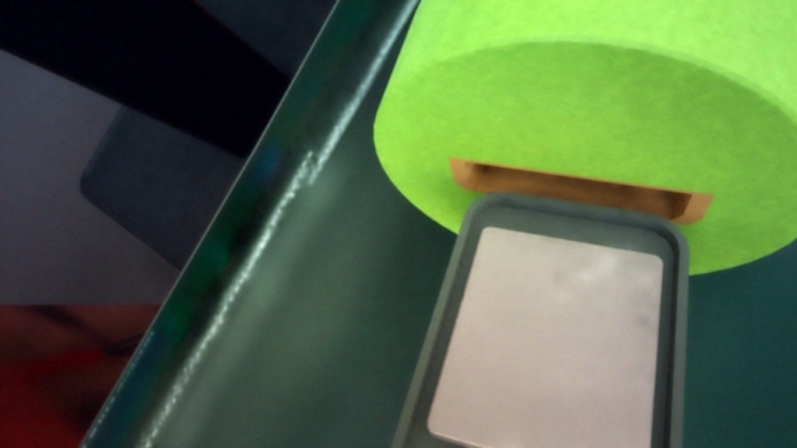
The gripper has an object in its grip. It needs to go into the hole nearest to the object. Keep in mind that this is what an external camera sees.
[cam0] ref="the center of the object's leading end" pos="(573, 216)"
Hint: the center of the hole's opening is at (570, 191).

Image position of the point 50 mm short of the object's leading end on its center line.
(538, 412)
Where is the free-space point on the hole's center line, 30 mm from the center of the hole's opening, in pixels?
(546, 306)
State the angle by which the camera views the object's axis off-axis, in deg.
52°
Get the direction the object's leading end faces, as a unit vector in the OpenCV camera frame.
[0.31, -0.78, 0.54]
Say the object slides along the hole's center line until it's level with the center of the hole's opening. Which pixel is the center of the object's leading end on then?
(576, 202)
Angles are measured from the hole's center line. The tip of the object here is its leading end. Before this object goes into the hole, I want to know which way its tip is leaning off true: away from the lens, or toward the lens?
Away from the lens
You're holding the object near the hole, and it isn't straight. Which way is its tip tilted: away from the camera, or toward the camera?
away
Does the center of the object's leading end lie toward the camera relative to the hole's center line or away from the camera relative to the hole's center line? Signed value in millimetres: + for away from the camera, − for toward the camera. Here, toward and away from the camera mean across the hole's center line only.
5.0
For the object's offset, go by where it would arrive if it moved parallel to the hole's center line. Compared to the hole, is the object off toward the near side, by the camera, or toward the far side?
Toward the far side, 5.0 mm.
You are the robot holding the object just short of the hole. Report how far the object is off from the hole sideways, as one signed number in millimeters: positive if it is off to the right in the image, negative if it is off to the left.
+2.0 mm
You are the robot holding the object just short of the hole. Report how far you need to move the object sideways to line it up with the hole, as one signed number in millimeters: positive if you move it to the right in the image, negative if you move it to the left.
-2.0 mm
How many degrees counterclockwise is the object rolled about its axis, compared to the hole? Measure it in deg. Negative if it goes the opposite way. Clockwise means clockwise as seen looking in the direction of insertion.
-1
